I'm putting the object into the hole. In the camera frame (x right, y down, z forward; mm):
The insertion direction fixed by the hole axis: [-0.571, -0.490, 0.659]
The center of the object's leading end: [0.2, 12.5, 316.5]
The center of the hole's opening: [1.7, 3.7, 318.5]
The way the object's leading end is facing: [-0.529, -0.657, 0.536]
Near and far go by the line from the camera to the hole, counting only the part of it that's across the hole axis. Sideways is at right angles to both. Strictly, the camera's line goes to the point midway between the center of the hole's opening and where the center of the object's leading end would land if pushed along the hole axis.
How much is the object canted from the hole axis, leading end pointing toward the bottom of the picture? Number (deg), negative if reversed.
-9
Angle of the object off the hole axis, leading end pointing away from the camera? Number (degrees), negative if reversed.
-9
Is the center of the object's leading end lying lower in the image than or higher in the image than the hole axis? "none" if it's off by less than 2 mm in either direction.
lower
